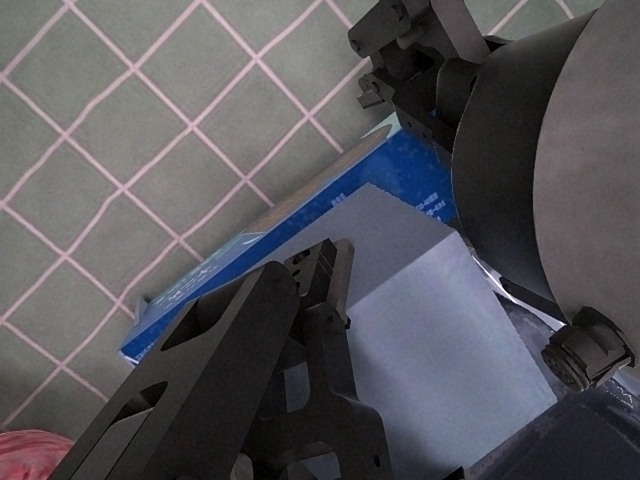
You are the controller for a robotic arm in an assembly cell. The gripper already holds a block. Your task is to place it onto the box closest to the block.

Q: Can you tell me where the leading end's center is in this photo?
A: [347, 295]

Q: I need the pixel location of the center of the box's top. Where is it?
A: [335, 244]

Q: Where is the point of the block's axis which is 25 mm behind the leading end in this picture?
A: [365, 321]

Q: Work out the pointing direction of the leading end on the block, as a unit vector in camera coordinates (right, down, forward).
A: [-0.22, -0.29, 0.93]

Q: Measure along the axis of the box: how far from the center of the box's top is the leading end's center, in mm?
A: 16.7 mm

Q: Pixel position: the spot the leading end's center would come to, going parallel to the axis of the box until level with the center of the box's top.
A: [339, 284]

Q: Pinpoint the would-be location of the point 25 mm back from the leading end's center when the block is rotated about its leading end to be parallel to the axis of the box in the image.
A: [361, 315]

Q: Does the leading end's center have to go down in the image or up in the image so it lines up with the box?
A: Up

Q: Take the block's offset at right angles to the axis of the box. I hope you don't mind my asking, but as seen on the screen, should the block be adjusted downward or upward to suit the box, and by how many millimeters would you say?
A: Upward, 18.6 mm

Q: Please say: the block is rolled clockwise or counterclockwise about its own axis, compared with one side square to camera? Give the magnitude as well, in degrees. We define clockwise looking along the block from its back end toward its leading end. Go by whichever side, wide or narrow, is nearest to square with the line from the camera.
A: 1° counterclockwise

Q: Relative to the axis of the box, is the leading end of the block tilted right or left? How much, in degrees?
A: 3° left

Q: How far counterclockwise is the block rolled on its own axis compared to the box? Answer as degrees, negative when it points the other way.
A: -1

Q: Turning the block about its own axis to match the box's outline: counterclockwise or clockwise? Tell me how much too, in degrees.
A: 1° counterclockwise

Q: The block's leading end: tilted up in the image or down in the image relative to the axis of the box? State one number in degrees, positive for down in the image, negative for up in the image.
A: -6

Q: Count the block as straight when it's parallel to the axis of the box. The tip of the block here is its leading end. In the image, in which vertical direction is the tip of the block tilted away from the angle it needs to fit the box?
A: Up

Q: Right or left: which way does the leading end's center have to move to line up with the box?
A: Left

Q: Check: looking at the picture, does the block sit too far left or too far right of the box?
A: Too far right
